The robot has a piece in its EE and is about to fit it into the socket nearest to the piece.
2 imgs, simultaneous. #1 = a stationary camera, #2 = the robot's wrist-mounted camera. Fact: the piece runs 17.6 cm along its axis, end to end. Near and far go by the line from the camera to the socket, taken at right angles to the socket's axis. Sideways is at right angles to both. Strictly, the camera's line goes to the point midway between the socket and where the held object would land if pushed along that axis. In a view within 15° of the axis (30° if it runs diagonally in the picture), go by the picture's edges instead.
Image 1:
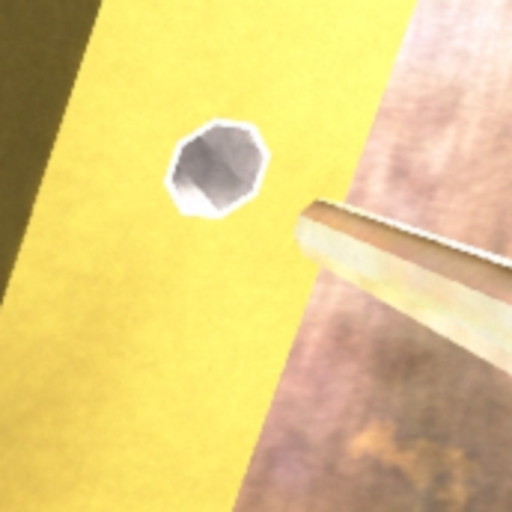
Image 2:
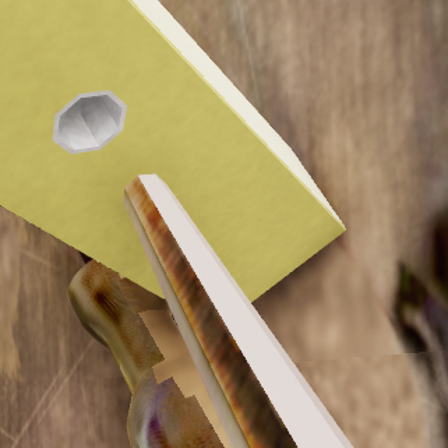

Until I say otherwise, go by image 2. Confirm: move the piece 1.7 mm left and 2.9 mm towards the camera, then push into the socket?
Not yet. That move goes the wrong way. Swing the piece's back end 13° away from the camera, pivoting on its leading end. Move the piece 1.7 mm left and 2.9 mm away from the camera. Then slide it straight in.
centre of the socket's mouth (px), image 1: (217, 168)
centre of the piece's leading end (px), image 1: (320, 228)
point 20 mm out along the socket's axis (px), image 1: (303, 261)
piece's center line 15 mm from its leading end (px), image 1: (409, 268)
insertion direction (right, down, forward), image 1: [-0.47, -0.41, 0.78]
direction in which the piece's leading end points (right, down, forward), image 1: [-0.58, -0.20, 0.79]
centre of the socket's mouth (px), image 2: (89, 122)
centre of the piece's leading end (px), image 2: (144, 193)
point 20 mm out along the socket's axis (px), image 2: (149, 227)
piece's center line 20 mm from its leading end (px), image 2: (200, 292)
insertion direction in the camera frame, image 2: [-0.45, -0.79, 0.41]
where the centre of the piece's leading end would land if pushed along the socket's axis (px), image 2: (92, 103)
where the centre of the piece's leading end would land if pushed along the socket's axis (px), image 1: (246, 150)
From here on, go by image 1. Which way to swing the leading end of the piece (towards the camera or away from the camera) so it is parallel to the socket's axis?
towards
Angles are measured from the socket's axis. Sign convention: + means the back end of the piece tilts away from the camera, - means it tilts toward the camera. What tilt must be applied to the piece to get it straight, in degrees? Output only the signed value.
+4
